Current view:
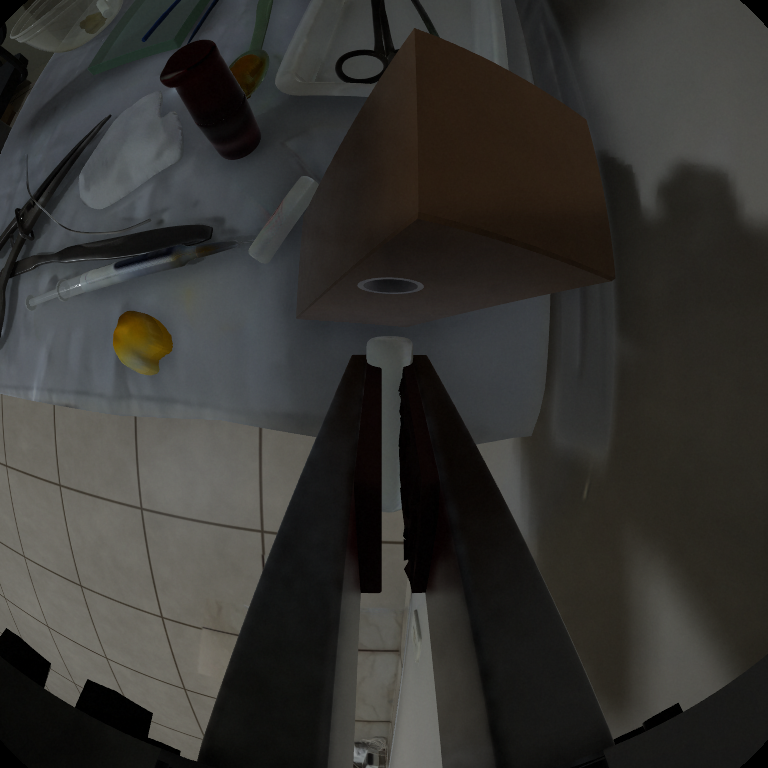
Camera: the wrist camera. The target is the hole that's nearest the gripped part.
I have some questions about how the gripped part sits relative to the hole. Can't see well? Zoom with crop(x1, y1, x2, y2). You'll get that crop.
crop(280, 210, 560, 490)
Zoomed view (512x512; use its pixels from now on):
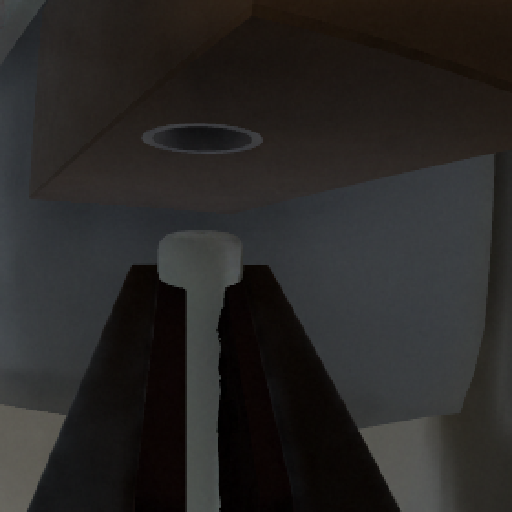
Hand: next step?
Tilt the gripped part's back end 12° nearer to the camera, pivoting on its leading end. Shift the gripped part 2.0 mm nearer to the camera. Then push it straight in.
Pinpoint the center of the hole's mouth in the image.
[202, 139]
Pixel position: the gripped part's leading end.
[201, 233]
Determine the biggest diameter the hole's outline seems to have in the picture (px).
100 px
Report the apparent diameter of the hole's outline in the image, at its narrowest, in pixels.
25 px
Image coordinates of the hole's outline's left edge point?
[152, 138]
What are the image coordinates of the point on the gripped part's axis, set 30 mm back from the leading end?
[198, 474]
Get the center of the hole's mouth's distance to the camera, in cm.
7.5 cm
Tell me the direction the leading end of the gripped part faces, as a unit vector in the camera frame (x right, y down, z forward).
[0.00, -0.97, -0.23]
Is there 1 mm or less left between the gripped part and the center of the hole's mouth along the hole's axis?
no
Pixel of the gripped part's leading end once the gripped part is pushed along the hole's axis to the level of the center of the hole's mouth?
[203, 144]
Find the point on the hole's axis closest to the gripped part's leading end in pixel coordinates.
[200, 231]
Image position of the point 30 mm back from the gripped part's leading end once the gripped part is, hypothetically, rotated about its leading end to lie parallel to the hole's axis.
[194, 493]
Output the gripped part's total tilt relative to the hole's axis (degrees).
12°
